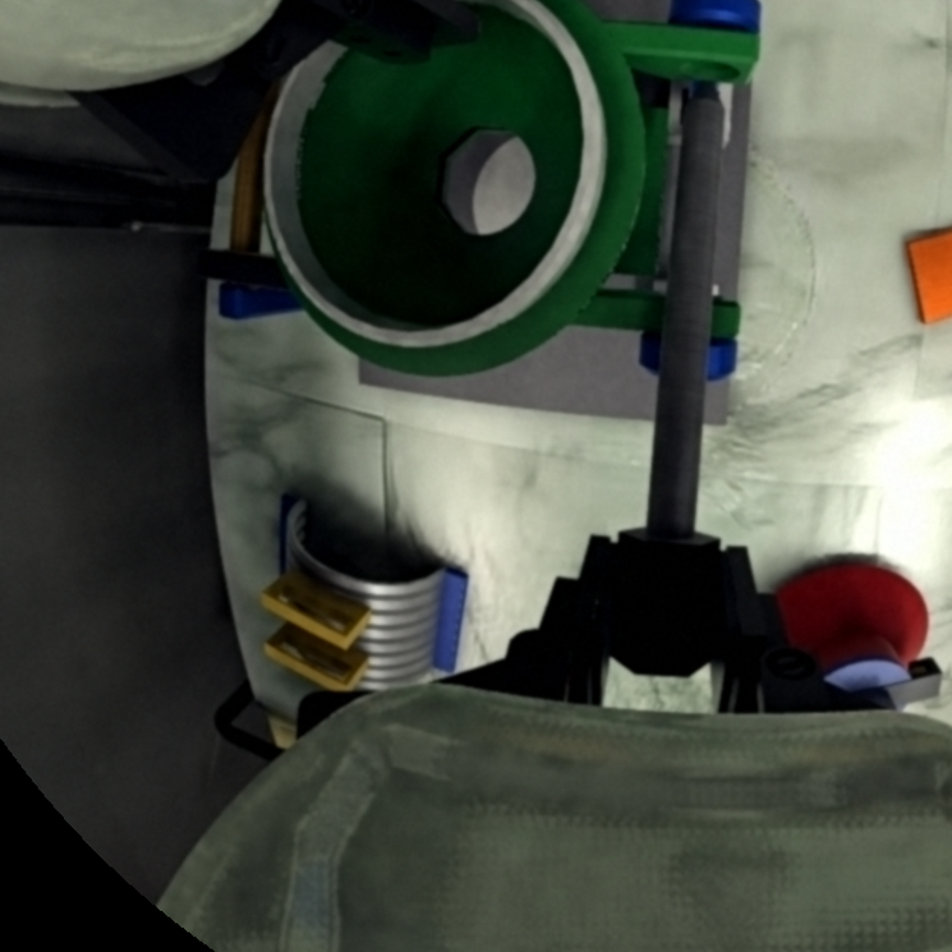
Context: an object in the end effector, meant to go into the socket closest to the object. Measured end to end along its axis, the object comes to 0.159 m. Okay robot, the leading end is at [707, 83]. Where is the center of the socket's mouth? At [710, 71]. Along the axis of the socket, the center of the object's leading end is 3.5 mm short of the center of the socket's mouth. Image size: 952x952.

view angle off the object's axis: 56 degrees
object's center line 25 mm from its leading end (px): [700, 157]
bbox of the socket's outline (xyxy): [683, 61, 737, 79]
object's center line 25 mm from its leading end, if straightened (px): [700, 165]
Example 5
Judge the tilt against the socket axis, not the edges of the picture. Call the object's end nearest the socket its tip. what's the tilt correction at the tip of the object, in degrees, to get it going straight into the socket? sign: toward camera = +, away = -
+17°
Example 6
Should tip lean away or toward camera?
toward
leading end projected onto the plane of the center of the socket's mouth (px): [707, 72]
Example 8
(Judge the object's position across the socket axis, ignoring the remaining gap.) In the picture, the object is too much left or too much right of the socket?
Too much left
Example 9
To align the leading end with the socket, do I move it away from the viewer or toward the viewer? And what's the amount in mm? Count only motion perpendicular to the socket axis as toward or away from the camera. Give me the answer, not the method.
toward, 2 mm
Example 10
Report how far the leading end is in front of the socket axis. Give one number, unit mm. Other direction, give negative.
-2
